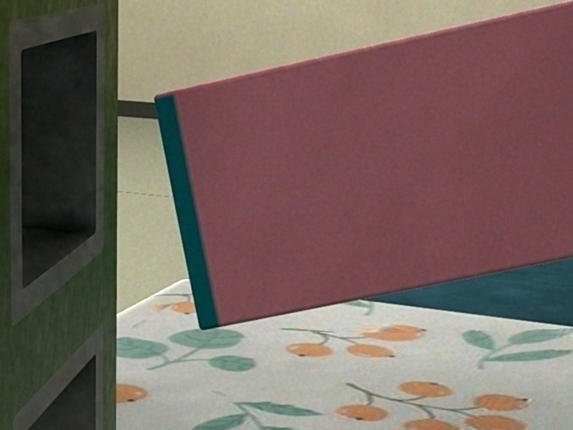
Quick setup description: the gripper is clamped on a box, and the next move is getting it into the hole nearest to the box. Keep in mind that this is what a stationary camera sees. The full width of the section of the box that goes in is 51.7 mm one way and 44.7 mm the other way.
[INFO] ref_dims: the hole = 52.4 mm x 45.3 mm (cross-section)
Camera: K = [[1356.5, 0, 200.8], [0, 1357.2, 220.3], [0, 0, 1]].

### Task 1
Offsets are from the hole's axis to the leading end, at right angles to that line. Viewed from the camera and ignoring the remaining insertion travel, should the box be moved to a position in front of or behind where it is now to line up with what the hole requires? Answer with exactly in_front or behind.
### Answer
in_front
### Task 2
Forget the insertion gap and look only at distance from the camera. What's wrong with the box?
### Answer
Too far from the camera.
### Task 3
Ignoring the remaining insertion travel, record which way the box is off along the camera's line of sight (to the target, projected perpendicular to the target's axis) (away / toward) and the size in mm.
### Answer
Away, 2.8 mm
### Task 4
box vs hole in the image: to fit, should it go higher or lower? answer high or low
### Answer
high
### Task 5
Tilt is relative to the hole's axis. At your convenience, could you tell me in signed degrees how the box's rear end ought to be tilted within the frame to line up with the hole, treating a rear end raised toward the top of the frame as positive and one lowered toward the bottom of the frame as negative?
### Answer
-15°
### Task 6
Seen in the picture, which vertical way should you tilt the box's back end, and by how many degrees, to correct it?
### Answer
Down, 15°
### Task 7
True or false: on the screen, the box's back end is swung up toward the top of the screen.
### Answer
True
